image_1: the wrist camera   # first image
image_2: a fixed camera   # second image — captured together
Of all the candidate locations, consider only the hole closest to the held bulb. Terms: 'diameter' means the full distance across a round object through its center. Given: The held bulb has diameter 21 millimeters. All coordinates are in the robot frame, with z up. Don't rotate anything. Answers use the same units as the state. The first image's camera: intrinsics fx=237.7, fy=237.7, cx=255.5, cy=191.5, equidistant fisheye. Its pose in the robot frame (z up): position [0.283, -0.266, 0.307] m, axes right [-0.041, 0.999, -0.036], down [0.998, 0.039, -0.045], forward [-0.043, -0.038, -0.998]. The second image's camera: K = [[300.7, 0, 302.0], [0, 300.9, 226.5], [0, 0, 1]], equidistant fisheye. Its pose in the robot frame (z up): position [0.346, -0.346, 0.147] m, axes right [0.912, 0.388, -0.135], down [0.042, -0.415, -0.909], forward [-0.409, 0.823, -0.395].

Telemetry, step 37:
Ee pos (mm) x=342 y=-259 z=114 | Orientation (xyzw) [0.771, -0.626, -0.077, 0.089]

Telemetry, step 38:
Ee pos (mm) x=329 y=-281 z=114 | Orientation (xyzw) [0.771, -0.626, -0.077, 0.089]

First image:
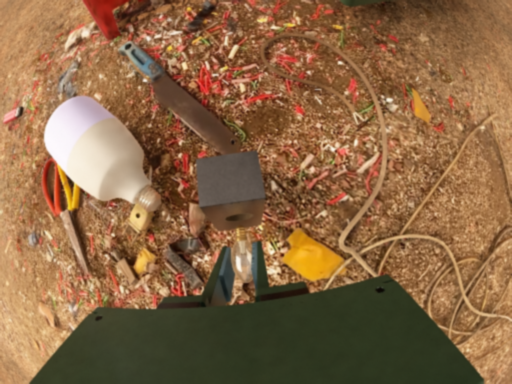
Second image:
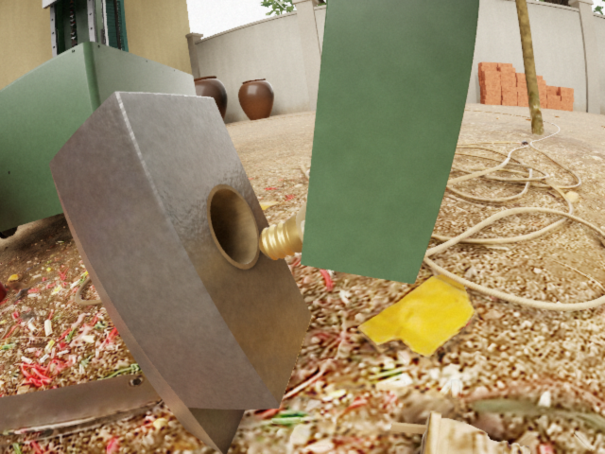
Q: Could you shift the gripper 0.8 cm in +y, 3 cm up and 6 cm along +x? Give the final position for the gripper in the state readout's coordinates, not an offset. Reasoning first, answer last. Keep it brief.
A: Now at x=329 y=-281 z=114
Move by x=60 y=8 z=30
x: 329 + 60 = 389
y: -281 + 8 = -273
z: 114 + 30 = 144
Answer: x=389 y=-273 z=144
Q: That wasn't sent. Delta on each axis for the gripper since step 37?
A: x=-13 y=-22 z=0
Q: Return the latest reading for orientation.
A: [0.771, -0.626, -0.077, 0.089]
